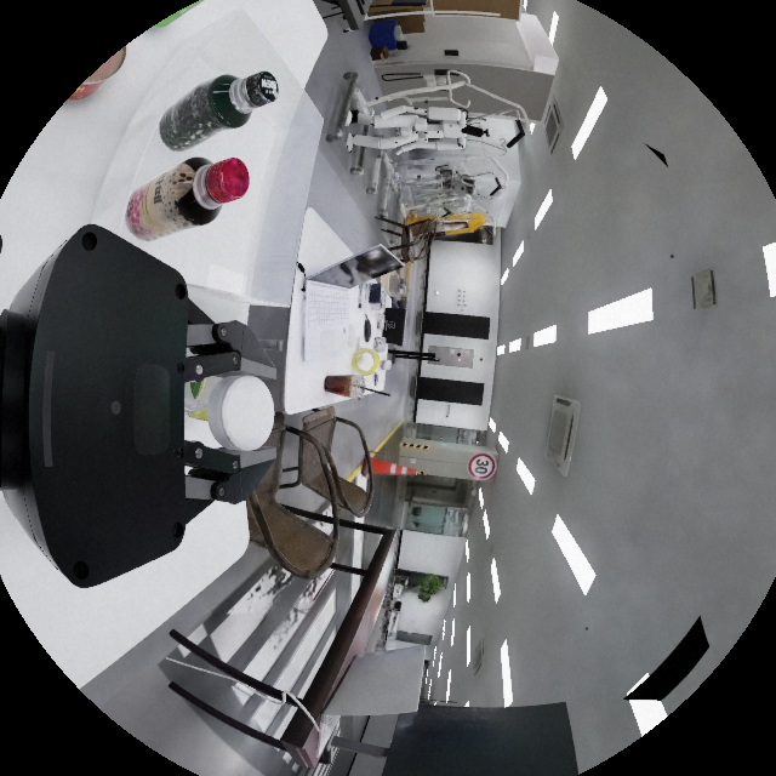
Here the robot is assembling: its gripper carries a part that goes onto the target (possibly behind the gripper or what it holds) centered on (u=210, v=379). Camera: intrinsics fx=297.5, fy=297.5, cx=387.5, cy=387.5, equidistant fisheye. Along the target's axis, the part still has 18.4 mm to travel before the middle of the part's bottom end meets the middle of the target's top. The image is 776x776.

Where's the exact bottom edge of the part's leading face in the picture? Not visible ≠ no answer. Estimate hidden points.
[234, 450]

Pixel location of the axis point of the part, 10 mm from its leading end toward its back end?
[248, 413]

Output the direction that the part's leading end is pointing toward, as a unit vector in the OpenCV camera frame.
[-0.95, 0.04, 0.32]

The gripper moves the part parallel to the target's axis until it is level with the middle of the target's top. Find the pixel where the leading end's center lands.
[212, 408]

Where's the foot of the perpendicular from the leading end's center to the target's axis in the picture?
[234, 382]

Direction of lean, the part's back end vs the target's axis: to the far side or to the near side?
near side

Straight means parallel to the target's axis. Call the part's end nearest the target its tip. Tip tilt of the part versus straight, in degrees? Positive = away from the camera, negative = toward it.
+9°

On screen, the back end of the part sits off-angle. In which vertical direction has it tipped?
Up

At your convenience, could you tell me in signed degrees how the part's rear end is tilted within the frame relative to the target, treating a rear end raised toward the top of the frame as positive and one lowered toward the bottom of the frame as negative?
+7°

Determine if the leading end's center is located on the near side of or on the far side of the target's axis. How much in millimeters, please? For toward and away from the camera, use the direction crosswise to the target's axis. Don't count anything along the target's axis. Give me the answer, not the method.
far side, 4.5 mm

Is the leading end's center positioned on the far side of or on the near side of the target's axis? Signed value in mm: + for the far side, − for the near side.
4.5
